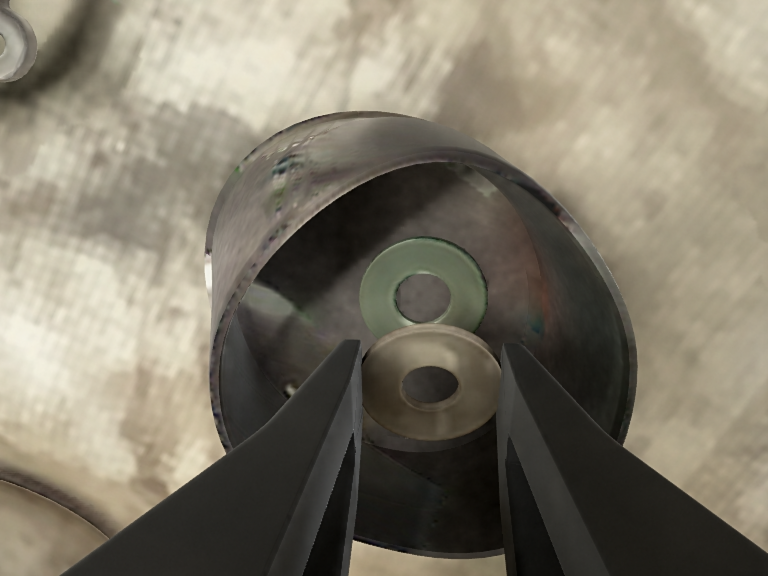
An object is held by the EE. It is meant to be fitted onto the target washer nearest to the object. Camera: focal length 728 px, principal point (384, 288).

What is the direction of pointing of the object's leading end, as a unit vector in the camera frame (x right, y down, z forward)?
[0.05, -0.56, 0.83]
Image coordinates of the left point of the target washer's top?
(358, 303)
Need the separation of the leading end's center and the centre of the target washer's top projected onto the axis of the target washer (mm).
33.3 mm
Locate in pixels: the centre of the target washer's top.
(423, 299)
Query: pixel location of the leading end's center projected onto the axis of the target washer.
(427, 379)
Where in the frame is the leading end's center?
(430, 380)
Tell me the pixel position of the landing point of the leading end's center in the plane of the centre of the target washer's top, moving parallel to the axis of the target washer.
(425, 300)
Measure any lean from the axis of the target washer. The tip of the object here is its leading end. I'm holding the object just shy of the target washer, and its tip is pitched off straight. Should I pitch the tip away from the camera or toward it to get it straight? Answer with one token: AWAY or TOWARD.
AWAY
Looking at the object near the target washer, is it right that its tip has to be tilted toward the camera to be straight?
No
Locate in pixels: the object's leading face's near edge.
(426, 322)
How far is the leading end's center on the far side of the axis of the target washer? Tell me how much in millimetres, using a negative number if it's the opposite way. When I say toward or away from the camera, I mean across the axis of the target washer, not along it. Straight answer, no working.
0.2
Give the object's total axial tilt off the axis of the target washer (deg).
12°
